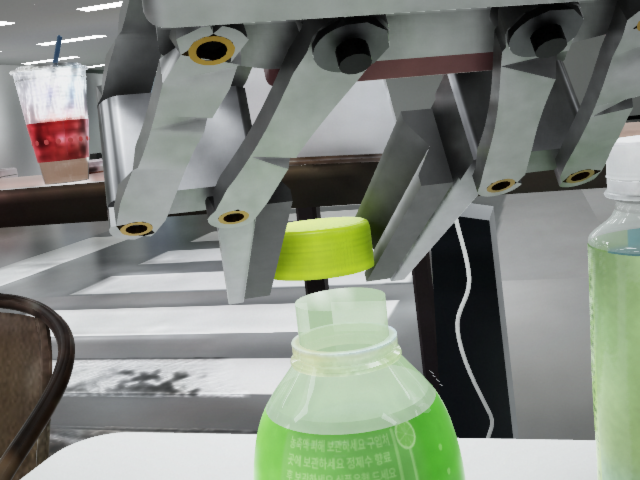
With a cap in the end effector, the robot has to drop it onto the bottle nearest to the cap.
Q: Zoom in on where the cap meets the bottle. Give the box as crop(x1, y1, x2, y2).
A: crop(220, 160, 450, 390)
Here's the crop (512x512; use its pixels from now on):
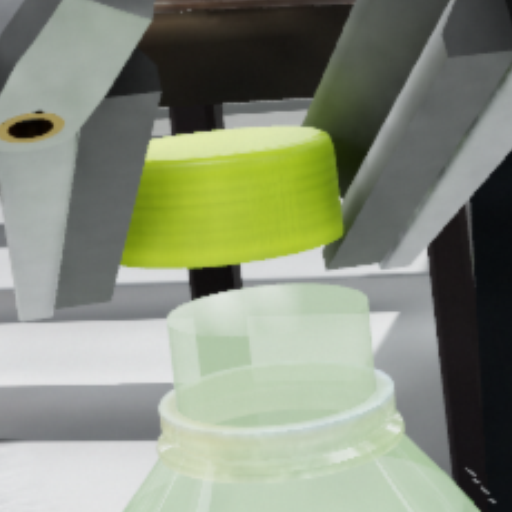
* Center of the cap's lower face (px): [224, 242]
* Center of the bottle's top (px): [267, 308]
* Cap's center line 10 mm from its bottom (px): [215, 164]
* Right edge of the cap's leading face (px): [344, 230]
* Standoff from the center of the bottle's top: 8.8 mm
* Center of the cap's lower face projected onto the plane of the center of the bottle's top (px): [231, 310]

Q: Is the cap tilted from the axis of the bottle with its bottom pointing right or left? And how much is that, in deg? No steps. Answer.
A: 0.0 degrees

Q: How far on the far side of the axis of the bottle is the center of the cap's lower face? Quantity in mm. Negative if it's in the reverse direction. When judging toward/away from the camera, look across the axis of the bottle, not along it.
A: +1.2

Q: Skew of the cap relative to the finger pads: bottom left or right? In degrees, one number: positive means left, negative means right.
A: -0.5

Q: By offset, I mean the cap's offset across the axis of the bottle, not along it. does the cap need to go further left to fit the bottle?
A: no

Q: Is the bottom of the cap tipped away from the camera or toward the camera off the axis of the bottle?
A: Toward
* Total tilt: 1.6 degrees
